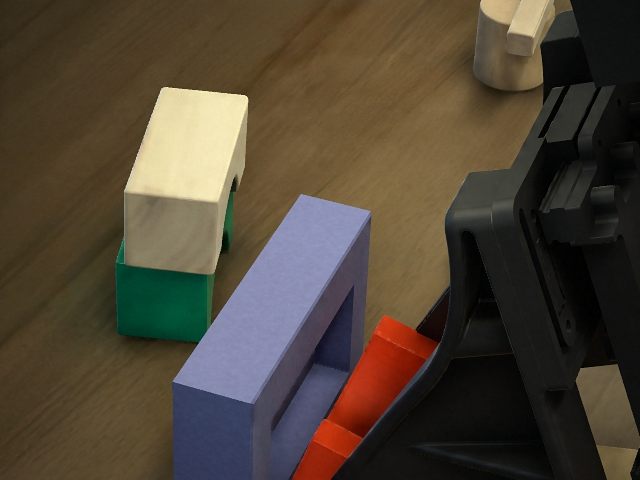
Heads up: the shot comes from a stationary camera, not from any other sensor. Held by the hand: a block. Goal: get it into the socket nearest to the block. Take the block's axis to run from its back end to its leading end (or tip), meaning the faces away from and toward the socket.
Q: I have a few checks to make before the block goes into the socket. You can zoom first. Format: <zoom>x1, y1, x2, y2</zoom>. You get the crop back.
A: <zoom>130, 160, 450, 480</zoom>
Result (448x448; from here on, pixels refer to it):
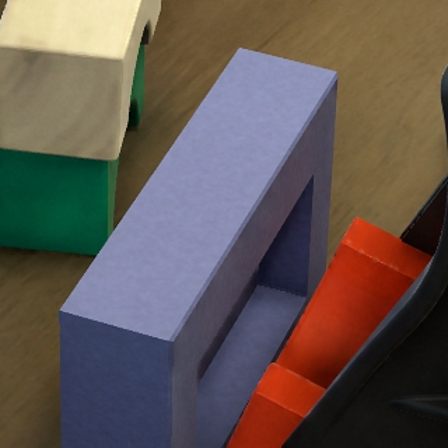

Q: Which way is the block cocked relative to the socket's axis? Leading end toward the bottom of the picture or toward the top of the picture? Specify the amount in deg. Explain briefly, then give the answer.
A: Leading end at (283,346)
10 mm back along its center line: (327,370)
If it were straight, that would be at (330,359)
The difference has a component of 11.2 px toward the bottom of the picture
At about 5.02 px/mm, that's 11.2 / 5.02 = 2.2 mm
Its back end leans asin(2.2 / 10) = 13° that way, so its leading end points toward the top of the picture
So: up, 13°

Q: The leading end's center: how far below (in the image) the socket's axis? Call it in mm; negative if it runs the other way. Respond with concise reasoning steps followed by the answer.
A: Leading end at (283,346), socket at (255,329)
Gap along the axis ≈ 6.0 mm
Pushed straight in, it lands at (254,338)
Its miss has a component of 8.5 px toward the bottom of the picture
Scale that way ≈ 4.99 px/mm
Offset = 8.5 / 4.99 = 1.7 mm
So: +1.7

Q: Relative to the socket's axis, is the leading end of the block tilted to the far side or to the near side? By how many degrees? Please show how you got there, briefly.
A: If it were straight, the block would be seen about 76° from end-on
It's seen about 88° from end-on
Its back end leans 88 - 76 = 12° to the far side, so its leading end points to the near side
So: near side, 12°

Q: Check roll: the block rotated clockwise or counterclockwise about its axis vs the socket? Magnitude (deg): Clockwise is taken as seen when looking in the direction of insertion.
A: clockwise, 1°

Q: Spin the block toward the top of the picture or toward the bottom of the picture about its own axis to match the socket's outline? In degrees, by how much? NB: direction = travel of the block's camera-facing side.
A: down, 1°

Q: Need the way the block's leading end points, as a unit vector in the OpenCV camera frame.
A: [-0.88, -0.47, 0.09]

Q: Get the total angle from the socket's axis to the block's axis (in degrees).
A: 17°
